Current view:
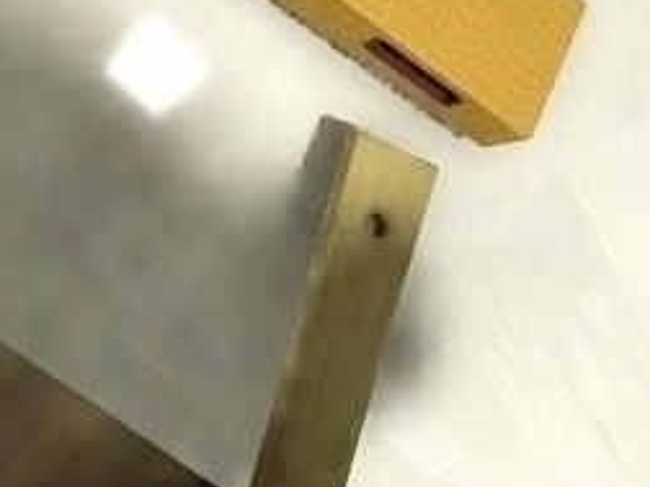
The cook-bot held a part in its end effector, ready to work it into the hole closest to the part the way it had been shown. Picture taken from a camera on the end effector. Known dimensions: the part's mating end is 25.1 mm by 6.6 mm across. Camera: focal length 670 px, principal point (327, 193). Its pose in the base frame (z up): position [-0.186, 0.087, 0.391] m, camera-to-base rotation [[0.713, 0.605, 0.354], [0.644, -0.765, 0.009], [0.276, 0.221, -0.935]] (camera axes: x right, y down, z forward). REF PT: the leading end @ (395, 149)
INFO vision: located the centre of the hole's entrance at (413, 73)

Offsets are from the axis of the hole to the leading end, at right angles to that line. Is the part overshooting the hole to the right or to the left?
right
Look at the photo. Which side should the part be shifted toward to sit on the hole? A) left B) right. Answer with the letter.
A
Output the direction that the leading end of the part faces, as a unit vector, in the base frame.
[-0.26, 0.89, -0.37]
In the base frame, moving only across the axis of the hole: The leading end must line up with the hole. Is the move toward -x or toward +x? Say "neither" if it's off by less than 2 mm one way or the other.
-x
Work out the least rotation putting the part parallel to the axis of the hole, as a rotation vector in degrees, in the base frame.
[5, -2, -7]
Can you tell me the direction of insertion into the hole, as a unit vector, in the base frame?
[-0.13, 0.94, -0.31]
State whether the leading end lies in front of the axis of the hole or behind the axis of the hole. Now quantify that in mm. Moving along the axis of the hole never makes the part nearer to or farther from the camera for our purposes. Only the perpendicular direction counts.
4.3 mm behind
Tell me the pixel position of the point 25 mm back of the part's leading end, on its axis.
(368, 244)
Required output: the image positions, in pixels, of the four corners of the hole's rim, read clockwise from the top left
(364, 47), (381, 38), (462, 99), (443, 105)
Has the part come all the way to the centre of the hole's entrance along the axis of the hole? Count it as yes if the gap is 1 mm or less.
no
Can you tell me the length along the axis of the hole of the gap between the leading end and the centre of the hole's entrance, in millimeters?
18.7
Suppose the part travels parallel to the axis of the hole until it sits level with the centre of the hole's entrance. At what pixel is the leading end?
(424, 87)
